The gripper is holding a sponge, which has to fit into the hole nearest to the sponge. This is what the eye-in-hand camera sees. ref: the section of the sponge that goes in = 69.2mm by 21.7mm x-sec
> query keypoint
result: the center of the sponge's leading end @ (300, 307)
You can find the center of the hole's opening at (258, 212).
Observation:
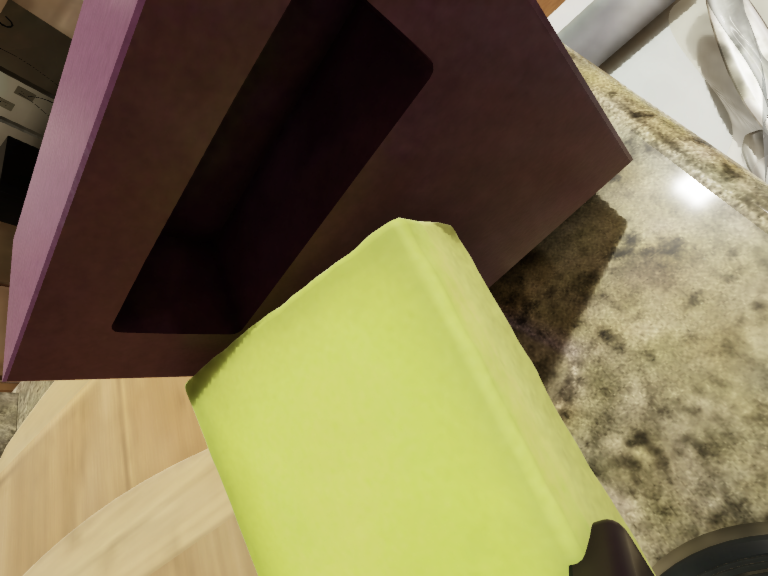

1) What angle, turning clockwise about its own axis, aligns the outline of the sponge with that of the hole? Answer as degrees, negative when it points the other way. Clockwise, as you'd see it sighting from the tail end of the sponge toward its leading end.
0

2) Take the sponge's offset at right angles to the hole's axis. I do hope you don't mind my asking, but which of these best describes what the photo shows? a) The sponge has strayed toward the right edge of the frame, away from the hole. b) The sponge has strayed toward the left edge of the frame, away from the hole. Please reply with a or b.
a

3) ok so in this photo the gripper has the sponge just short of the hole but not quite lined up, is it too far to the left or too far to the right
too far to the right

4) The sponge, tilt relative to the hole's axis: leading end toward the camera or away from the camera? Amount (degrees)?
18 degrees toward

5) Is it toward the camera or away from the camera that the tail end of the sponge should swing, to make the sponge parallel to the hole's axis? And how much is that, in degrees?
18 degrees toward
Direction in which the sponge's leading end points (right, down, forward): [-0.45, -0.87, 0.21]
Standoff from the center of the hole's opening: 9.0 mm
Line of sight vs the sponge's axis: 75 degrees
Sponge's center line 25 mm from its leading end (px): (351, 417)

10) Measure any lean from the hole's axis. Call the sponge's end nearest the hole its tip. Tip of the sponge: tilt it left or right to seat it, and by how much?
Right by 3°
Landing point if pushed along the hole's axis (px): (288, 276)

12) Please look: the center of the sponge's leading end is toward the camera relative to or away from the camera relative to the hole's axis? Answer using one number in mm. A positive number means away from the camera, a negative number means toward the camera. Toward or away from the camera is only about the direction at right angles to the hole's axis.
20.5
